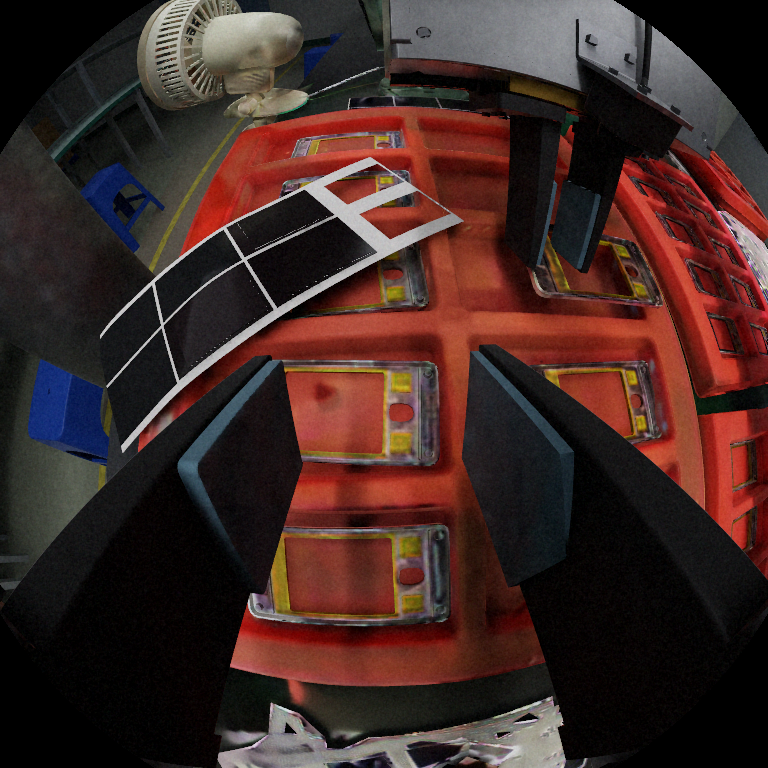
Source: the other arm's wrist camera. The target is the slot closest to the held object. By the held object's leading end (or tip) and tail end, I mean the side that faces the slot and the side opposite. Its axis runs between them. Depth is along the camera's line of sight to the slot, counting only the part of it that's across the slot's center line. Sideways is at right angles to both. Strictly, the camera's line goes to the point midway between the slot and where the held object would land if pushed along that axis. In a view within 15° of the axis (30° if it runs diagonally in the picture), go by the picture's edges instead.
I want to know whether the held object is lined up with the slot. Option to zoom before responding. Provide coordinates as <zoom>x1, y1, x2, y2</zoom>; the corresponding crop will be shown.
<zoom>290, 70, 690, 470</zoom>
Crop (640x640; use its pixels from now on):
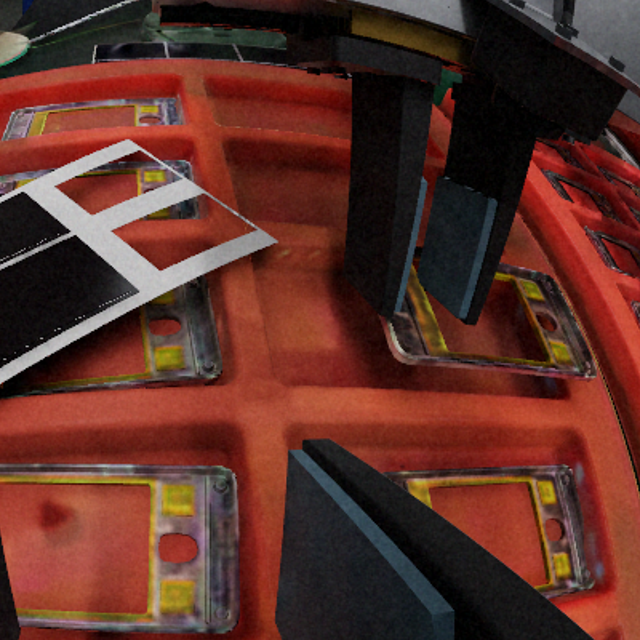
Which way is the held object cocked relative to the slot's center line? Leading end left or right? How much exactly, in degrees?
0°
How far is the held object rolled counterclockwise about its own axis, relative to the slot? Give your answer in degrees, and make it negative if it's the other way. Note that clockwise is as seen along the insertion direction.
0
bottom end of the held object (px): (486, 314)
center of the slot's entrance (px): (426, 315)
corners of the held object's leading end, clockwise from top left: (350, 247), (547, 281), (593, 384), (392, 366)
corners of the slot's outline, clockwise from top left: (247, 240), (515, 272), (571, 400), (279, 389)
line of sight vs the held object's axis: 54°
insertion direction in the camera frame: [0.02, 0.30, 0.96]
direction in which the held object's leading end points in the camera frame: [0.01, 0.29, 0.96]
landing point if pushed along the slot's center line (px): (467, 337)
